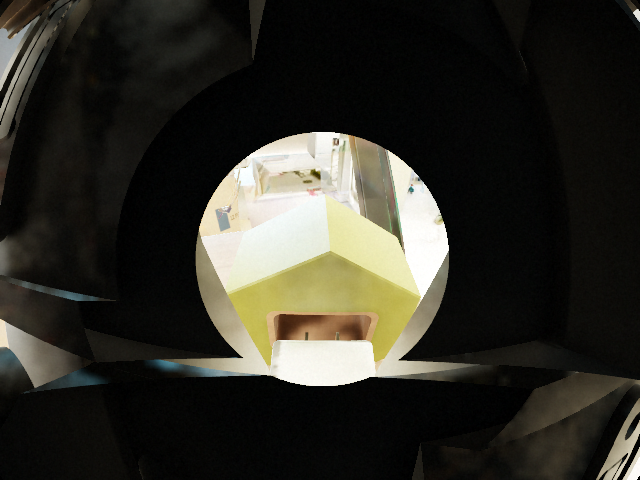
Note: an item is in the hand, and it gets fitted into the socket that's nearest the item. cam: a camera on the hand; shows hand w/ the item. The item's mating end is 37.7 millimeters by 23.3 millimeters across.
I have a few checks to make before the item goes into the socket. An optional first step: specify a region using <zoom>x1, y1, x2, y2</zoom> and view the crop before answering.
<zoom>240, 260, 420, 440</zoom>
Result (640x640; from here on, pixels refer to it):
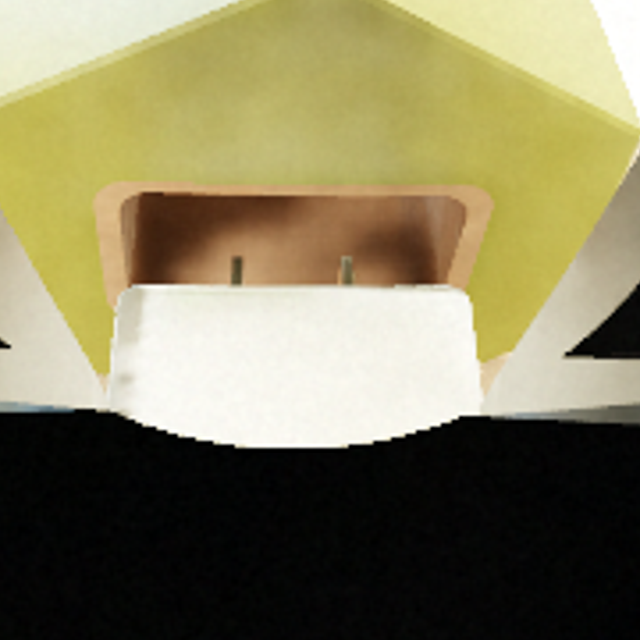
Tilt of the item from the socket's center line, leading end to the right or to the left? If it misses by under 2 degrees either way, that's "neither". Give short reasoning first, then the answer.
Leading end at (292, 268)
20 mm back along its center line: (293, 423)
If it were straight, that would be at (298, 418)
The difference has a component of 4.4 px to the left
At about 9.41 px/mm, that's 4.4 / 9.41 = 0.5 mm
Its tail end leans asin(0.5 / 20) = 1° that way, so its leading end points to the right
Final answer: neither
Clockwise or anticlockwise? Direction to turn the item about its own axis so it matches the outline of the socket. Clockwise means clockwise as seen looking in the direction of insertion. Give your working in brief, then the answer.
Across its leading end, its midline runs from (232, 268) to (351, 268)
Matched to the socket, that would run from (232, 266) to (351, 269)
So it's rolled about 2° anticlockwise
Final answer: Clockwise
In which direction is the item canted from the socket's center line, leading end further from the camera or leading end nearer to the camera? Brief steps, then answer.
Leading end at (292, 268)
20 mm back along its center line: (293, 423)
If it were straight, that would be at (298, 418)
The difference has a component of 4.9 px further from the camera
At about 3.91 px/mm, that's 4.9 / 3.91 = 1.3 mm
Its tail end leans asin(1.3 / 20) = 4° that way, so its leading end points nearer to the camera
Final answer: Nearer
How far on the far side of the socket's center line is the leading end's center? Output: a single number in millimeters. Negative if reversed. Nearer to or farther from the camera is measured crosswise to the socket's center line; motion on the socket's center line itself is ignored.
+0.4
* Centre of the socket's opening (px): (290, 261)
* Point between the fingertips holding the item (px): (281, 472)
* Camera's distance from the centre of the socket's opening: 11.8 cm
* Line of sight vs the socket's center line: 55 degrees
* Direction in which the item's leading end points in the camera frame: [-0.01, -0.63, 0.78]
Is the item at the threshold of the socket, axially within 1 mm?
Yes
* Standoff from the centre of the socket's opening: 0.9 mm
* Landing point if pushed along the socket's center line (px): (291, 262)
